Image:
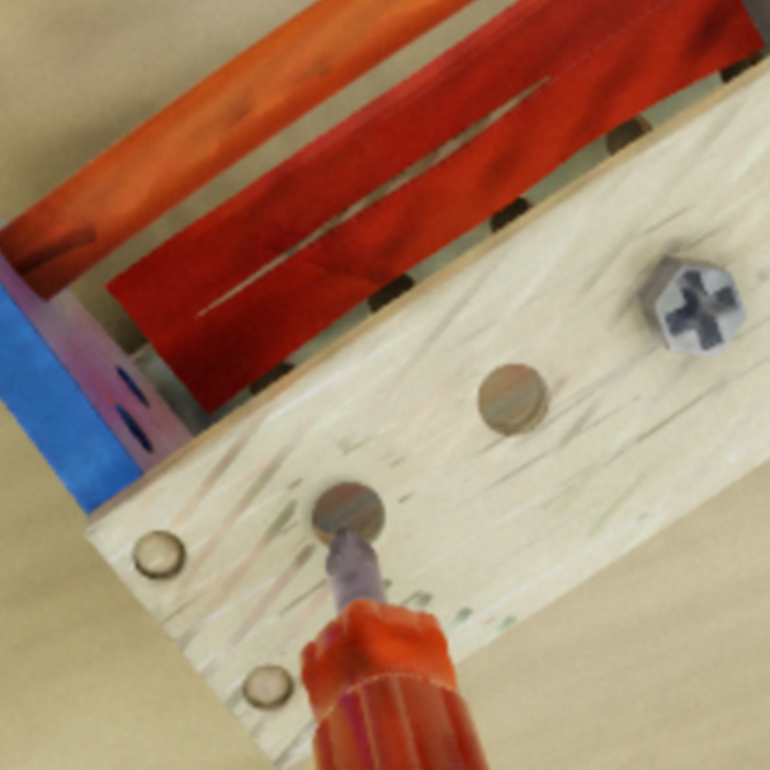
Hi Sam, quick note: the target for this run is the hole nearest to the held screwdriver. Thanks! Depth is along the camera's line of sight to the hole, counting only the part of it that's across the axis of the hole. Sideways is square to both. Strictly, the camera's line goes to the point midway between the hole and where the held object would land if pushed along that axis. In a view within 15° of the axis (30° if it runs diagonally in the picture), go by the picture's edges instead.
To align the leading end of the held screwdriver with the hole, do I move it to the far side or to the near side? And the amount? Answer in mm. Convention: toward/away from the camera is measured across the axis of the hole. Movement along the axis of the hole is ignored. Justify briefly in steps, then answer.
Leading end at x=345, y=538, hole at x=349, y=517
Gap along the axis ≈ 5.2 mm
Pushed straight in, it lands at x=341, y=529
Its miss has a component of 6.9 px to the far side
Scale that way ≈ 4.67 px/mm
Offset = 6.9 / 4.67 = 1.5 mm
Answer: near side, 1.5 mm
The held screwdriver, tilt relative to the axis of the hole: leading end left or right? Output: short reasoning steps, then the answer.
Leading end at x=345, y=538
50 mm back along its center line: x=373, y=653
If it were straight, that would be at x=394, y=648
The difference has a component of 21.5 px left
At about 6.11 px/mm, that's 21.5 / 6.11 = 3.5 mm
Its back end leans asin(3.5 / 50) = 4° that way, so its leading end points right
Answer: right
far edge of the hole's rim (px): x=363, y=548
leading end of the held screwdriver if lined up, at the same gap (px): x=353, y=527
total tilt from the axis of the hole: 4°
